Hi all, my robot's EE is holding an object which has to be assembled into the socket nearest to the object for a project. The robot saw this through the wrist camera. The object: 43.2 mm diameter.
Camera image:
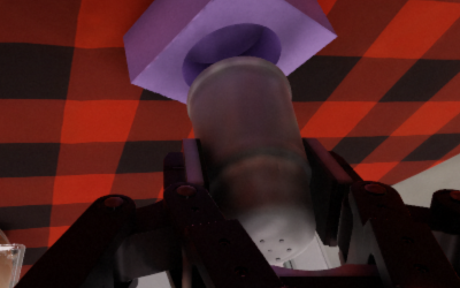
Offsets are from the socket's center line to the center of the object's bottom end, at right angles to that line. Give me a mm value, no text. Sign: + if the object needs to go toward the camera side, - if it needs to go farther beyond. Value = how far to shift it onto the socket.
4

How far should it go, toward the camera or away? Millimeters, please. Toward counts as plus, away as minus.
+4 mm

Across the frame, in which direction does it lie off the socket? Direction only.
left

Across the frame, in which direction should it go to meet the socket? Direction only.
right

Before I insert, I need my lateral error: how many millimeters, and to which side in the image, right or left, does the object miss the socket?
3 mm, left

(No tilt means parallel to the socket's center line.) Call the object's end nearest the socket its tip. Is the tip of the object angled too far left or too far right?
Too far right

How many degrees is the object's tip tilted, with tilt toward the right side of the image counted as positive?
4.0°

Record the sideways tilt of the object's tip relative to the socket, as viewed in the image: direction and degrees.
Right, 4.0°

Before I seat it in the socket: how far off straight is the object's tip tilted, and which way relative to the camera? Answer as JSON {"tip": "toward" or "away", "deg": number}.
{"tip": "away", "deg": 15.8}

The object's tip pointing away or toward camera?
away

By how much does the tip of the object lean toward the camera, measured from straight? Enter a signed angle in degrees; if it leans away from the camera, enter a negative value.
-15.8°
